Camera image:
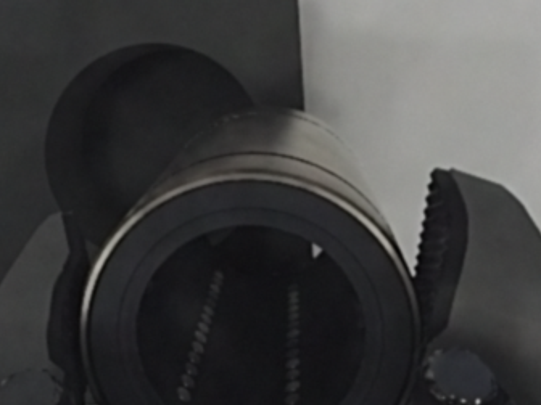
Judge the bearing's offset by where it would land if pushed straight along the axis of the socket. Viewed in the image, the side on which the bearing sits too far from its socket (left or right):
Right
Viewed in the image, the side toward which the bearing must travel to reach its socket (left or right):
Left
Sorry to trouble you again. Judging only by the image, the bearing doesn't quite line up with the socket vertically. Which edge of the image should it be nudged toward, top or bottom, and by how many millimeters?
Top, 13.2 mm
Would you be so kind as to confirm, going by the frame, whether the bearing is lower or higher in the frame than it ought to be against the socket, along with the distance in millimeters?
Lower, 13.2 mm
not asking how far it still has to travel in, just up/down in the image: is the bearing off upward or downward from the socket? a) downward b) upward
a
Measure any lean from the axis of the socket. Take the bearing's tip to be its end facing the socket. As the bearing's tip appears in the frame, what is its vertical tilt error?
Tip tilted up
